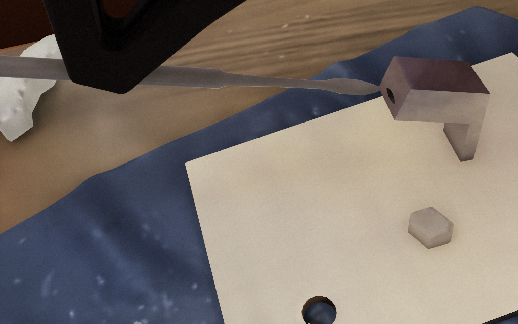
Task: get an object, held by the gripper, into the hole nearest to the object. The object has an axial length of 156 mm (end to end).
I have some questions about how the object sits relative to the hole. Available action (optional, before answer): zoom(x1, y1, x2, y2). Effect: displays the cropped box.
zoom(280, 0, 450, 170)
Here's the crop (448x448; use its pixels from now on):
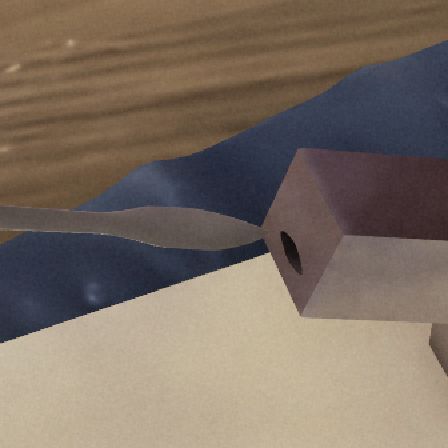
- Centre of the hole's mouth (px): [291, 251]
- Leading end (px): [269, 232]
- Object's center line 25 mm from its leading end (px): [64, 222]
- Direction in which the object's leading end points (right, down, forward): [0.97, 0.01, 0.24]
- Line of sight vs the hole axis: 61°
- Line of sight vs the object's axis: 62°
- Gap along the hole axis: 8 mm
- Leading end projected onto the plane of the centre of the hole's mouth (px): [331, 236]
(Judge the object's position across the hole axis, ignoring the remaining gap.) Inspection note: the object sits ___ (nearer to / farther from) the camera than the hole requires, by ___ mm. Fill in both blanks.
Nearer to, 9 mm
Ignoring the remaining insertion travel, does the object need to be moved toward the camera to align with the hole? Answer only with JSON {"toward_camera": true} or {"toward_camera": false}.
{"toward_camera": false}
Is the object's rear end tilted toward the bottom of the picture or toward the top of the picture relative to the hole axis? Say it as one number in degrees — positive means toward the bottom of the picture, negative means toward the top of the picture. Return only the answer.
0
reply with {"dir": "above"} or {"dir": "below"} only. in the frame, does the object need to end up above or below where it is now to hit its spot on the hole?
{"dir": "below"}
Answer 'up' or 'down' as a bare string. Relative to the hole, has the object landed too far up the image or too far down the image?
up
